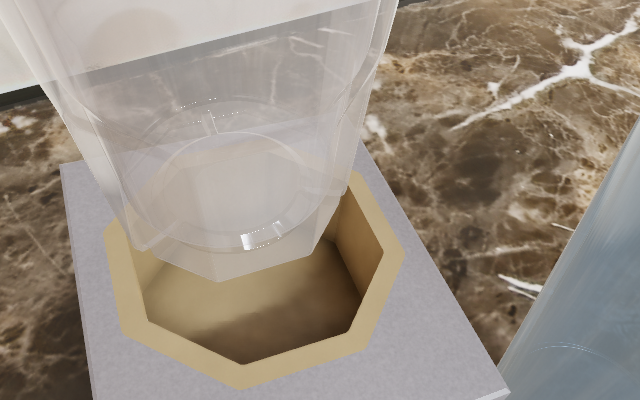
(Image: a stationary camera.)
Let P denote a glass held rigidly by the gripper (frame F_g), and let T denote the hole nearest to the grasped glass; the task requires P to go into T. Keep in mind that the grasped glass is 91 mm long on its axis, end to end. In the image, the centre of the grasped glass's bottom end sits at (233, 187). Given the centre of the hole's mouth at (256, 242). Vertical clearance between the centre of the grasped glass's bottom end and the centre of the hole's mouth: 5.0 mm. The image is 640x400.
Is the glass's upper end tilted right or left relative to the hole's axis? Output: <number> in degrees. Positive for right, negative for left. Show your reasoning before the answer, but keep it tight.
Leading end at (233, 187)
50 mm back along its center line: (215, 44)
If it were straight, that would be at (228, 44)
The difference has a component of 13.3 px left
At about 4.41 px/mm, that's 13.3 / 4.41 = 3.0 mm
Its upper end leans asin(3.0 / 50) = 3° that way, so its leading end points right
Answer: -3
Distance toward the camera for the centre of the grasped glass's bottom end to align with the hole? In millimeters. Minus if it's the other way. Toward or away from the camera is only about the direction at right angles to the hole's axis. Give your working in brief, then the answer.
Leading end at (233, 187), hole at (256, 242)
Gap along the axis ≈ 5.0 mm
Pushed straight in, it lands at (233, 198)
Its miss has a component of 45.0 px away from the camera
Scale that way ≈ 2.69 px/mm
Offset = 45.0 / 2.69 = 16.7 mm
Answer: 16.7
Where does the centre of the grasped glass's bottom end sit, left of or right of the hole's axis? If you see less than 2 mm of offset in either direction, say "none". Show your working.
Leading end at (233, 187), hole at (256, 242)
Gap along the axis ≈ 5.0 mm
Pushed straight in, it lands at (233, 198)
Its miss has a component of 22.5 px left
Scale that way ≈ 3.43 px/mm
Offset = 22.5 / 3.43 = 6.6 mm
Answer: Left
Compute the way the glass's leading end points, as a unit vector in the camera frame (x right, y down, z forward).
[-0.03, 0.64, 0.77]
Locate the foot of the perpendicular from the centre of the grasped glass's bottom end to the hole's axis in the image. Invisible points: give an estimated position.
(256, 232)
